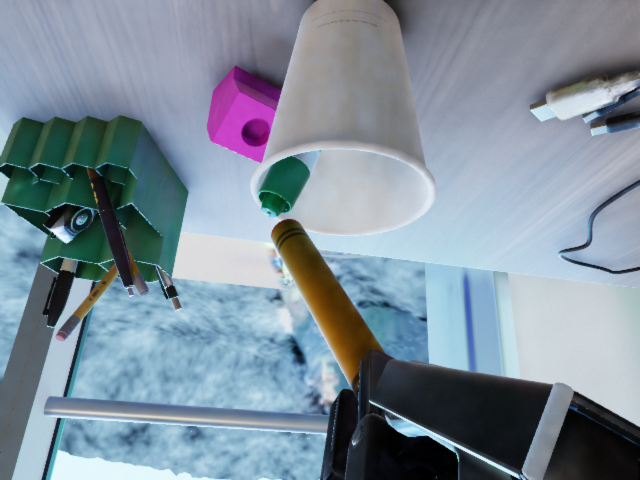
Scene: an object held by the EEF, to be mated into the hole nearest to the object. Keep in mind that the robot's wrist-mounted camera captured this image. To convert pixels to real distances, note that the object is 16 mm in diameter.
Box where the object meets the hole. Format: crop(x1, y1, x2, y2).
crop(130, 30, 450, 350)
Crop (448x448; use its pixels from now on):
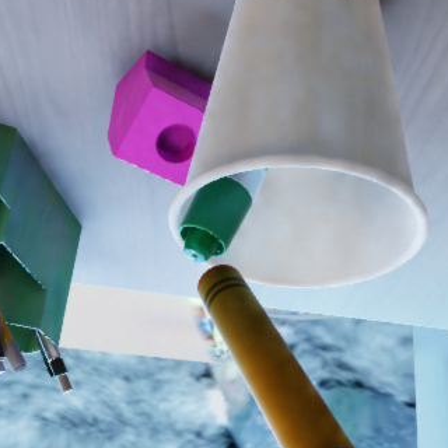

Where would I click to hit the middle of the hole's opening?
(177, 143)

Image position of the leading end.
(219, 283)

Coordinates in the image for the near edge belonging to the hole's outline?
(169, 125)

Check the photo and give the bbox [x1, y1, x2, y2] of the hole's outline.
[155, 123, 197, 163]

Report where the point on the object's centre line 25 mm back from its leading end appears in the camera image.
(244, 325)

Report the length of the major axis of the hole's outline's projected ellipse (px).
43

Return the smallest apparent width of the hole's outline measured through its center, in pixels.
39

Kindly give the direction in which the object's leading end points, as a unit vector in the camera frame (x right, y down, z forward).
[-0.37, -0.54, 0.76]

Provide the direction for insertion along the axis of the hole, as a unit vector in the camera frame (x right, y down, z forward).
[-0.30, -0.60, 0.74]

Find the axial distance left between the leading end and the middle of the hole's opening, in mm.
101.8

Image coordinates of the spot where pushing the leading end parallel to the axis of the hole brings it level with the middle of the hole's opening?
(162, 150)

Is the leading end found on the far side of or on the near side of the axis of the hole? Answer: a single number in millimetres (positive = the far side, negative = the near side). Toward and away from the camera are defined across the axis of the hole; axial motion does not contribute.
0.1

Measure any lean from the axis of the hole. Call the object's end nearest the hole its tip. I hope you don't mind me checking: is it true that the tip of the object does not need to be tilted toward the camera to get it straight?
No

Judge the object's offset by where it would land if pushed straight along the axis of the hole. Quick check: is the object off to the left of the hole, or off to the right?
It's off to the left.
